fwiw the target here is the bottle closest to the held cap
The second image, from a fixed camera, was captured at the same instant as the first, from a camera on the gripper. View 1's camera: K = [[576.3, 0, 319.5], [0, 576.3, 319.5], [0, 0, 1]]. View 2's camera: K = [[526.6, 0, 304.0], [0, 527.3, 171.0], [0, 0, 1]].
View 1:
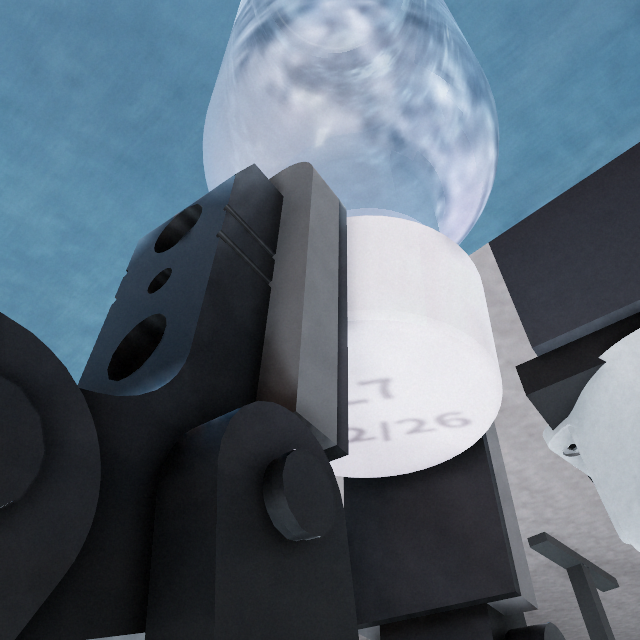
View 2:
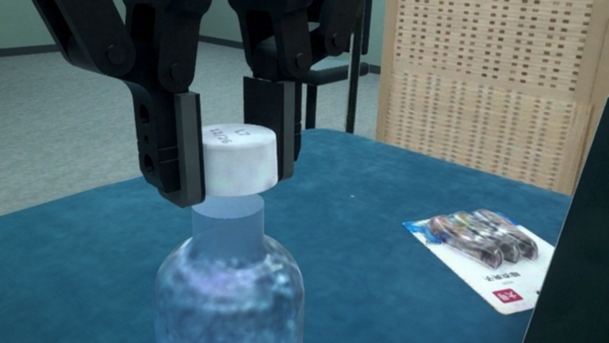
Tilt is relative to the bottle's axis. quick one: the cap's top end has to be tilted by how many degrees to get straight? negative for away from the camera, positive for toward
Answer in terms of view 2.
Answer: +3°
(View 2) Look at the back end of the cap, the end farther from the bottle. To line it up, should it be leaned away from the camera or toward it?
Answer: Toward it
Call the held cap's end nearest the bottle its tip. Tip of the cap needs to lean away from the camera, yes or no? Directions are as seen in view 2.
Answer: Yes
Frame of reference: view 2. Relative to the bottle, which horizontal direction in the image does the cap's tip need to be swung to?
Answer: Left
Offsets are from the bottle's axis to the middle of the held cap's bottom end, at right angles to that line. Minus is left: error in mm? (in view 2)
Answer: 1.8 mm
